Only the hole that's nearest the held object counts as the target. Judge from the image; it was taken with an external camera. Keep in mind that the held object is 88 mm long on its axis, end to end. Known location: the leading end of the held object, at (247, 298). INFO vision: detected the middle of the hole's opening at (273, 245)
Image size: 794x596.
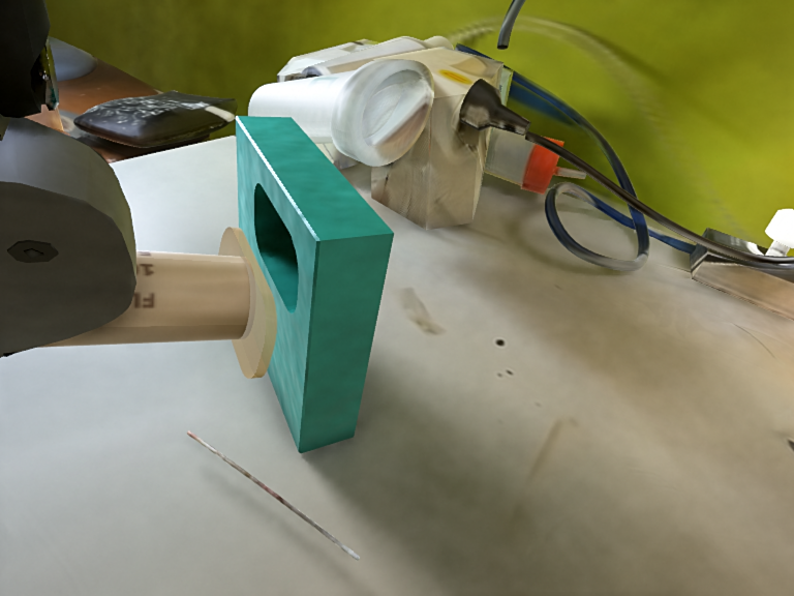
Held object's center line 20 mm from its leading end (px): (146, 296)
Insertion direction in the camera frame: [0.87, -0.15, 0.46]
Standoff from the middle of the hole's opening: 13 mm
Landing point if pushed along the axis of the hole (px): (301, 289)
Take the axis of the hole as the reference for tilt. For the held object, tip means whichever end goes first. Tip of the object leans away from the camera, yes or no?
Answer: Yes
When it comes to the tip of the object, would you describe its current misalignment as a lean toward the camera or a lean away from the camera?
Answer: Away
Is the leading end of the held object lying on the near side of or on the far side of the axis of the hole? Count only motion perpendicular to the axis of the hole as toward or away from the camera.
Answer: Near side
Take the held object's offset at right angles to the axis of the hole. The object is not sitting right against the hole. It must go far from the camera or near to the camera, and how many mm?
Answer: Far from the camera, by 21 mm.
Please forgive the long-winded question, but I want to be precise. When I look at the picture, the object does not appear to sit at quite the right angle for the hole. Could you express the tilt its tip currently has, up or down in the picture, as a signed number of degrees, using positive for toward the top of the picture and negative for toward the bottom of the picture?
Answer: -10°
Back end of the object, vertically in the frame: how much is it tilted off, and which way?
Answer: 10°, up
